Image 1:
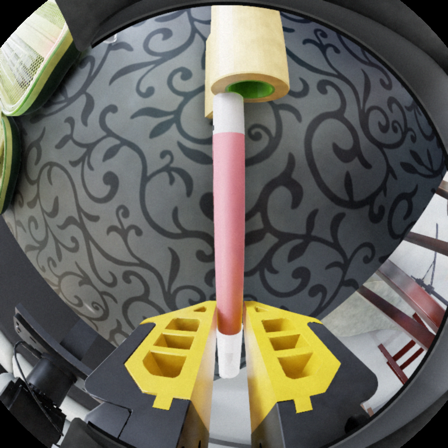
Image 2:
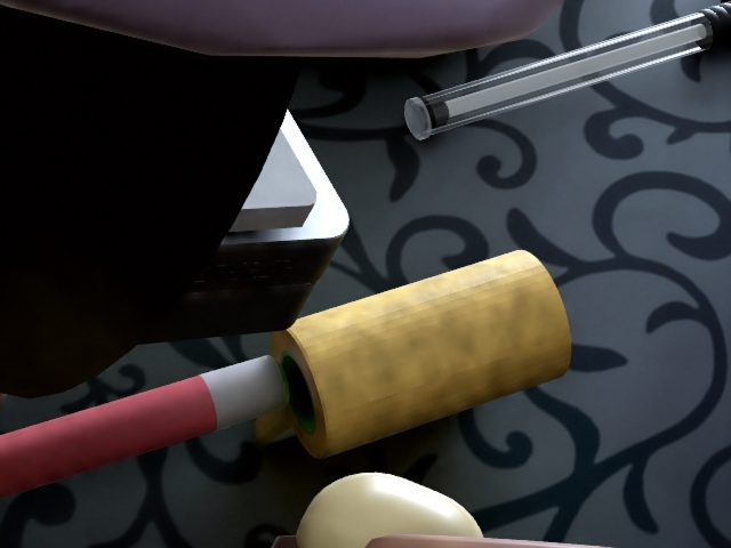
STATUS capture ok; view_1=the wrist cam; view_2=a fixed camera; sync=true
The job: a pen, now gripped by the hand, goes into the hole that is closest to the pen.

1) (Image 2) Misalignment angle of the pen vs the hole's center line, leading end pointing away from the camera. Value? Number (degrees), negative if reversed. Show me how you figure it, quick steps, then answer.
Leading end at (280, 380)
50 mm back along its center line: (40, 454)
If it were straight, that would be at (40, 457)
The difference has a component of 1.0 px closer to the camera
At about 0.72 px/mm, that's 1.0 / 0.72 = 1.4 mm
Its back end leans asin(1.4 / 50) = 2° that way, so its leading end points farther from the camera
Answer: 2
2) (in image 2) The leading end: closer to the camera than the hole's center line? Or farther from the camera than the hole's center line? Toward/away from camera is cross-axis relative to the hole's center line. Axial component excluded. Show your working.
Image 2: leading end at (280, 380), hole at (298, 392)
Image 1: leading end at (228, 96), hole at (249, 90)
Let g be the gap along the axis, d the offset away from image 2's camera, and s the offset downward in image 2
s ≈ -3.4 mm
In image 2 it looks 2.7 mm out along the axis: 0.96 g + 0.27 d = 2.7
In image 1 it looks -8.2 mm across the axis (right is positive): -0.62 d + 0.78 s = -8.2
Solving: g = 0.3 mm, d = 8.9 mm
Answer: farther
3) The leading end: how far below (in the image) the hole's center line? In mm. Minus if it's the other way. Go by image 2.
-3.4
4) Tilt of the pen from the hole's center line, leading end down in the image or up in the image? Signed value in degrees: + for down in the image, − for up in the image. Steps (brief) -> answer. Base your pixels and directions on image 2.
Leading end at (280, 380)
50 mm back along its center line: (40, 454)
If it were straight, that would be at (40, 457)
The difference has a component of 3.0 px up in the image
At about 5.22 px/mm, that's 3.0 / 5.22 = 0.6 mm
Its back end leans asin(0.6 / 50) = 1° that way, so its leading end points down in the image
Answer: 1
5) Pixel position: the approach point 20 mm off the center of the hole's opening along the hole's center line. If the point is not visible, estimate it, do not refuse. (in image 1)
(251, 143)
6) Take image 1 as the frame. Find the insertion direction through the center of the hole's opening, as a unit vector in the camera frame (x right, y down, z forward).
[-0.01, -0.96, -0.27]
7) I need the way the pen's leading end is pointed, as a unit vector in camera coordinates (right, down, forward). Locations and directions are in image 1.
[-0.01, -0.97, -0.24]
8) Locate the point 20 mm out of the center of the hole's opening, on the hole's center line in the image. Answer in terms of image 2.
(203, 423)
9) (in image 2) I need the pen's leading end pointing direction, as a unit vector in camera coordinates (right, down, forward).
[0.90, -0.26, 0.35]
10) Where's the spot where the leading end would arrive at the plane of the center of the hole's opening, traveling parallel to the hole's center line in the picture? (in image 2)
(281, 379)
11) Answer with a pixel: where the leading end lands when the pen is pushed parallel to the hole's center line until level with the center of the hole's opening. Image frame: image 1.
(228, 95)
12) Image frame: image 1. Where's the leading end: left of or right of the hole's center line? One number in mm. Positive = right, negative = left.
-7.9
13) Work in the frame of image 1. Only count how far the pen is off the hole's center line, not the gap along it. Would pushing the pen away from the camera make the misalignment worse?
Yes
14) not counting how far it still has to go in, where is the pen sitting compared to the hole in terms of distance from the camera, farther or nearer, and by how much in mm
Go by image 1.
farther, 5.2 mm
